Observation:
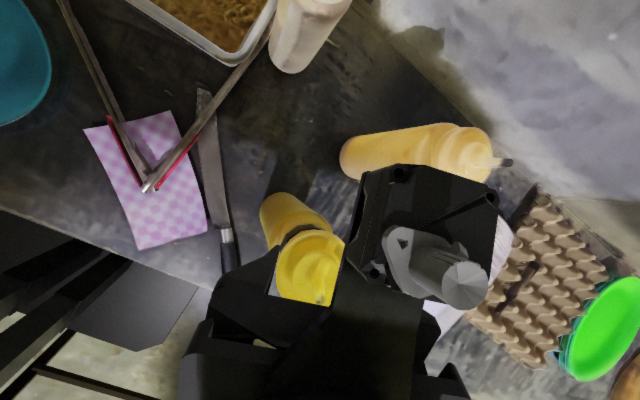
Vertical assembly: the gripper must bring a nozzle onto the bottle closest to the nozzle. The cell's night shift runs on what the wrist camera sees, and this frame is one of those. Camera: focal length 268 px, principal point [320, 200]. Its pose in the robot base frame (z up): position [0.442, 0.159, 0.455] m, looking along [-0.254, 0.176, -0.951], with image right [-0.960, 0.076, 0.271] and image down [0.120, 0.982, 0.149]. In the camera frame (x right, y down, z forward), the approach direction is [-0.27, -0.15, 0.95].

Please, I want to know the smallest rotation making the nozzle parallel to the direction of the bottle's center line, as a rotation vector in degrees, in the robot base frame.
[-5, -10, 0]
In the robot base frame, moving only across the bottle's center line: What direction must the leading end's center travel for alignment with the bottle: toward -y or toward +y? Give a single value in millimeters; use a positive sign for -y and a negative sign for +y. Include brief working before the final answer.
Move to the right ≈ 5.9 mm, along [-1.00, 0.08, 0.00]
Move toward the bottom of the picture ≈ 4.9 mm, along [0.08, 1.00, 0.00]
y: 5.9 × 0.08 + 4.9 × 1.0 = 5.4 mm
Answer: -5.4
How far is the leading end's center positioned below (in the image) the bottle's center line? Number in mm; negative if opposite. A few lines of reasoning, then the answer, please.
Leading end at [314, 266], bottle at [310, 255]
Gap along the axis ≈ 35.6 mm
Pushed straight on, it lands at [303, 250]
Its miss has a component of 5.4 px toward the top of the picture
Scale that way ≈ 1.11 px/mm
Offset = 5.4 / 1.11 = 4.9 mm
Answer: -4.9
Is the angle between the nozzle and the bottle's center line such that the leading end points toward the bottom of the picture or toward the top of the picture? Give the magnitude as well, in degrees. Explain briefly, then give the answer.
Leading end at [314, 266]
50 mm back along its center line: [320, 297]
If it were straight, that would be at [336, 301]
The difference has a component of 5.5 px toward the top of the picture
At about 1.68 px/mm, that's 5.5 / 1.68 = 3.3 mm
Its tail end leans asin(3.3 / 50) = 4° that way, so its leading end points toward the bottom of the picture
Answer: 4 deg down
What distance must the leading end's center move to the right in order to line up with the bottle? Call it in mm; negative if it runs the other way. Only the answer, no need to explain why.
+5.9
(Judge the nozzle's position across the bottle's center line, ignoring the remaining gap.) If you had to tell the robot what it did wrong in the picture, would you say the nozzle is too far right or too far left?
I'd say it's too far left.
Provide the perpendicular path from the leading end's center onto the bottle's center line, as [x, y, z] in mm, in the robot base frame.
[-5.5, 5.3, 0.0]
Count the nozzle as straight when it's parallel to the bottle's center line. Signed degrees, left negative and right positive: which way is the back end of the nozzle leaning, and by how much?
-10°
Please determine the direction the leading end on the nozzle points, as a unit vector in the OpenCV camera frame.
[-0.09, -0.09, 0.99]
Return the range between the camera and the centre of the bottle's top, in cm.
23.8 cm
